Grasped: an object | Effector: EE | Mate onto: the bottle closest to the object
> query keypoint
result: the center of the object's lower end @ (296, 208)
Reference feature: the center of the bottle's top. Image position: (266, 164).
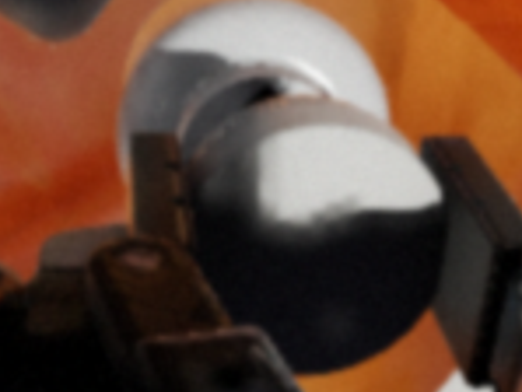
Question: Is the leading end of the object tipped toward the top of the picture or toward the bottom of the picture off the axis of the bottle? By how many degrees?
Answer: up, 9 degrees
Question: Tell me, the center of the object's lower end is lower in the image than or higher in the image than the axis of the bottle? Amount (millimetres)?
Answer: higher, 1 mm
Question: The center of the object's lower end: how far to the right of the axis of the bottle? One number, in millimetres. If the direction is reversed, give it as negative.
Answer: 1
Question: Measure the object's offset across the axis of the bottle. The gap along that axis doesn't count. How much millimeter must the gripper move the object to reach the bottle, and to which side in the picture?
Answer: 1 mm to the left
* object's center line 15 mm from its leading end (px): (313, 253)
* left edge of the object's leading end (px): (177, 209)
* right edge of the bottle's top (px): (354, 165)
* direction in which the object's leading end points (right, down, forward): [0.04, -0.30, 0.95]
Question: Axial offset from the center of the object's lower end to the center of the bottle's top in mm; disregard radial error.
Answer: Hard to tell from nearly end-on: about 29 to 51 mm. A side view would settle it.
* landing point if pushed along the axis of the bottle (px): (274, 160)
